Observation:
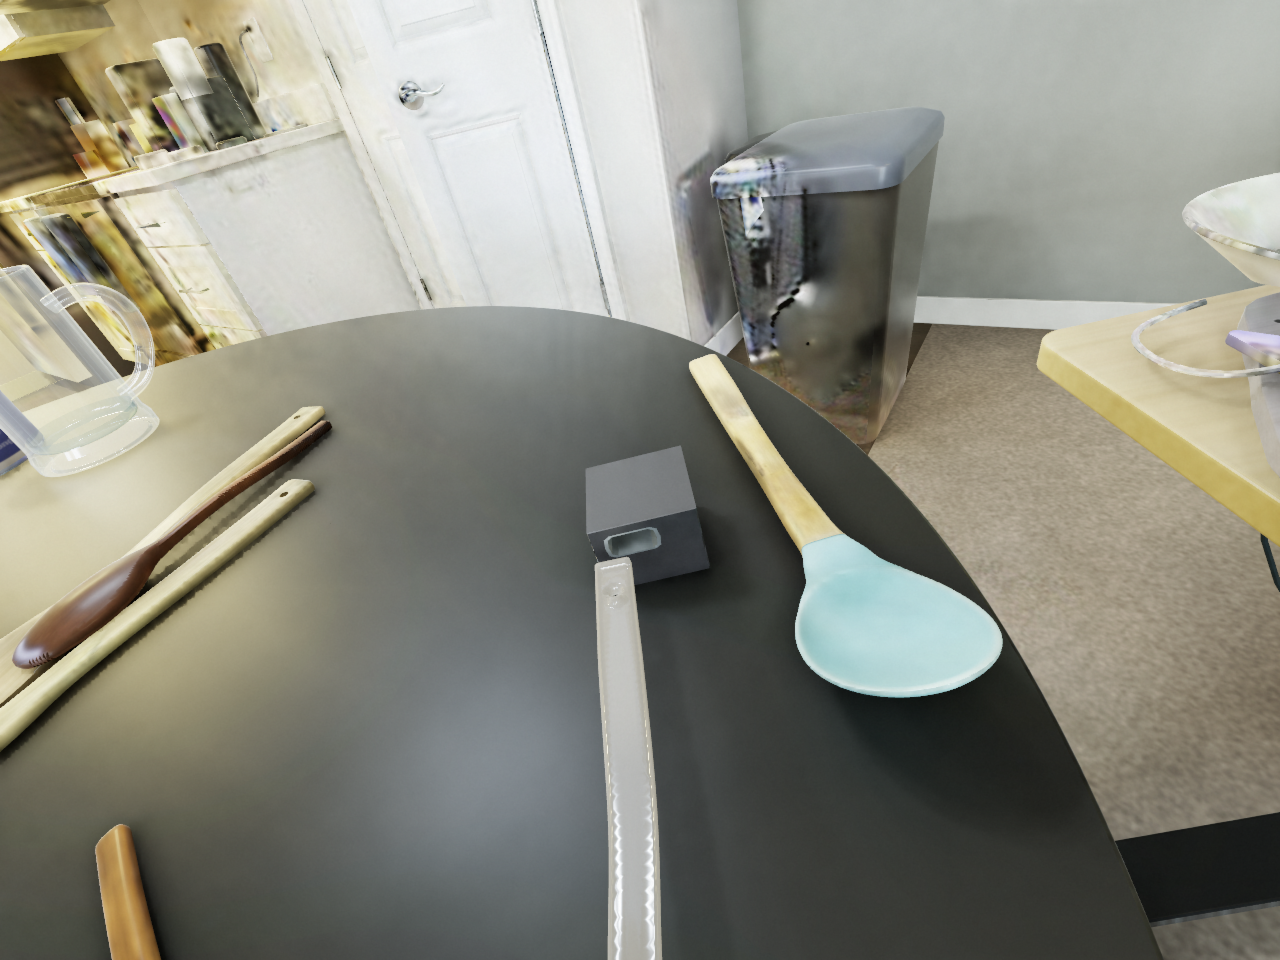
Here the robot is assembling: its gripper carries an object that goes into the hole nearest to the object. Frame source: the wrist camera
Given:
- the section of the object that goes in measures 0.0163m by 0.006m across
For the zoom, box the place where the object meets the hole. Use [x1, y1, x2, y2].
[490, 490, 690, 690]
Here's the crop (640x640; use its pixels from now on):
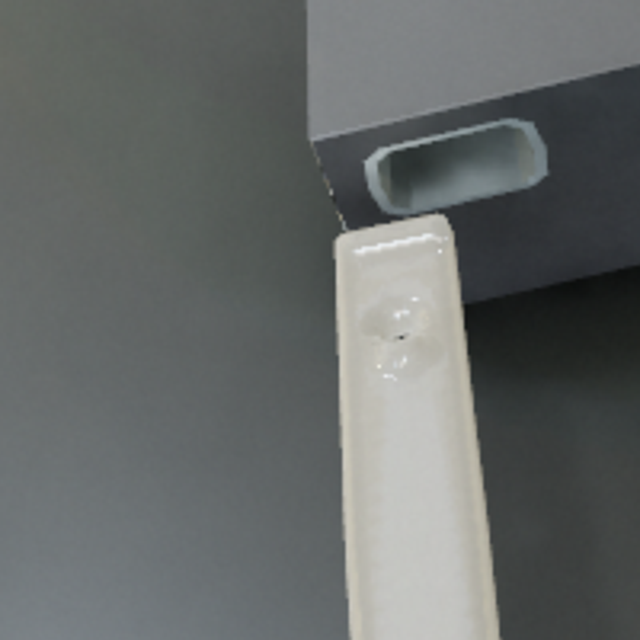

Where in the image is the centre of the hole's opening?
x=456, y=168

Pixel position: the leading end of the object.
x=393, y=233

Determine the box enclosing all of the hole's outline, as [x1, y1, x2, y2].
[377, 125, 535, 209]

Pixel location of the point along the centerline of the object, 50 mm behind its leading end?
x=411, y=524

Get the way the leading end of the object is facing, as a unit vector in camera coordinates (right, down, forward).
[-0.08, -0.53, 0.84]

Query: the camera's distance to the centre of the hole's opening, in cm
25.9 cm

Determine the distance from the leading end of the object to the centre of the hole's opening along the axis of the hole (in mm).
7 mm

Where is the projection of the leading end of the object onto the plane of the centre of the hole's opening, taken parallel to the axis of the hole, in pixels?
x=390, y=195

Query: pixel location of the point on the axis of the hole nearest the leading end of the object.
x=460, y=205

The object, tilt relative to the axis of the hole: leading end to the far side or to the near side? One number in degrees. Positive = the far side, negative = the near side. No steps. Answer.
4

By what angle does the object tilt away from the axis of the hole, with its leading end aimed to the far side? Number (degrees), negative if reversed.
4

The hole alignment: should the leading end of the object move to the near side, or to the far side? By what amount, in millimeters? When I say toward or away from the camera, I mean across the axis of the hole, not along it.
Near side, 4 mm

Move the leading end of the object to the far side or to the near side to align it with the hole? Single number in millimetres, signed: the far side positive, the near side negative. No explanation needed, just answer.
-4
